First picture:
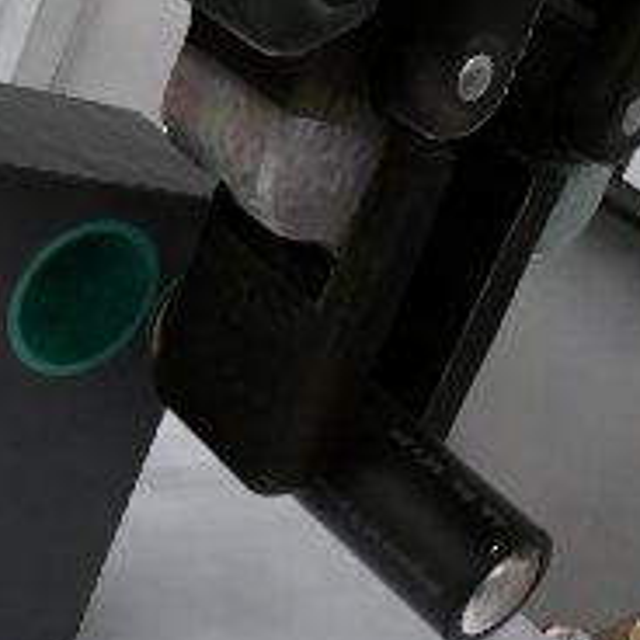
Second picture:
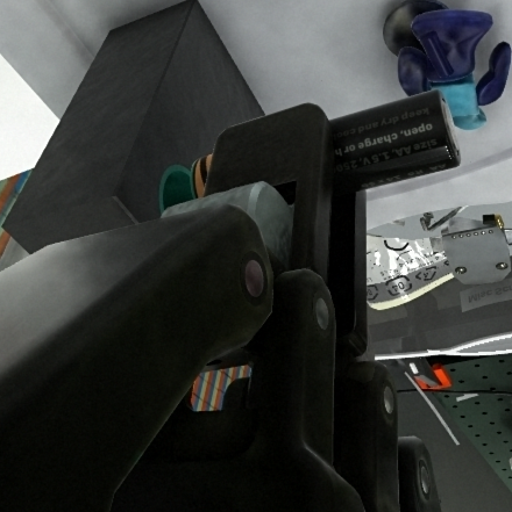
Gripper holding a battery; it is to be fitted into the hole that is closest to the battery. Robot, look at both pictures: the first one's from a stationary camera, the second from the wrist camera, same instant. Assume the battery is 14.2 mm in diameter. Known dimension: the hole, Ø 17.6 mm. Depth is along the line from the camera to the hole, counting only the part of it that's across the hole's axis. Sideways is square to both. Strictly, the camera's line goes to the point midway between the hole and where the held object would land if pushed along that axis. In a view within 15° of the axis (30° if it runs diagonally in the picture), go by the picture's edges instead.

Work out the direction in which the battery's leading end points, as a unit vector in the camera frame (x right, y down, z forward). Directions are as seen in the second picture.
[-0.90, 0.25, 0.37]
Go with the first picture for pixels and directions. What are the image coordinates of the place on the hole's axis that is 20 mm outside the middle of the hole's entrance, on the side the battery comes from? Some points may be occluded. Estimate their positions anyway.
(181, 396)
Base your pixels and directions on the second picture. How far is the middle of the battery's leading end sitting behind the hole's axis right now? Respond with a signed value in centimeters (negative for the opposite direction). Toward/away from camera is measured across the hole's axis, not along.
-0.83
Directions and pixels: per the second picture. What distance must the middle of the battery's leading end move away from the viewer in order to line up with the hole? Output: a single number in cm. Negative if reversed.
0.83
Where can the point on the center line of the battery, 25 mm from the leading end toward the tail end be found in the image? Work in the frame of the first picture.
(328, 435)
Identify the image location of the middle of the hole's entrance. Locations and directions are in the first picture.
(85, 299)
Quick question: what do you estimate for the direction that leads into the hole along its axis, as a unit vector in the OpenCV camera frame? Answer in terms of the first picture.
[-0.73, -0.50, 0.46]
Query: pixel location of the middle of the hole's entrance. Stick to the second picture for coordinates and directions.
(186, 209)
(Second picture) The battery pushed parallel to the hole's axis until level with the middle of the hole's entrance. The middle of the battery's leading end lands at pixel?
(163, 203)
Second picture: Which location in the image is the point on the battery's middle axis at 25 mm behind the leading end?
(315, 162)
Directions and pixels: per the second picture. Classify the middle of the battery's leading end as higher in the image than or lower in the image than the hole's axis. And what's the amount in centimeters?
0.25 cm higher
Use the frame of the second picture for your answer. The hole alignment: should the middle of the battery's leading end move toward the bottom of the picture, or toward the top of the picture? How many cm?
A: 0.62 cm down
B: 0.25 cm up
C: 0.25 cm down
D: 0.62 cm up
C
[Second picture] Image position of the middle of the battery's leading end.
(201, 193)
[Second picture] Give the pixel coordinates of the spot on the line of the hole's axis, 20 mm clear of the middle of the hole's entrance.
(267, 189)
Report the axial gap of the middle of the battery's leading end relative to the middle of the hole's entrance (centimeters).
0.92
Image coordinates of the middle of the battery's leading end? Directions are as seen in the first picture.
(190, 307)
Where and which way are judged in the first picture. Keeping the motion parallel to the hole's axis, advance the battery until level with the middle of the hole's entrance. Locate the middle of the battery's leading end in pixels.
(147, 267)
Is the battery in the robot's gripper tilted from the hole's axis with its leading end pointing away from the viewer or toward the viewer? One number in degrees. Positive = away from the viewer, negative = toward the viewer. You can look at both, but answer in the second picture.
-1
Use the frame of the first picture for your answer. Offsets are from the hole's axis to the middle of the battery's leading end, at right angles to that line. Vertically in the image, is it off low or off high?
High
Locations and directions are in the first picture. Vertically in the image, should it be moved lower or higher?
Lower
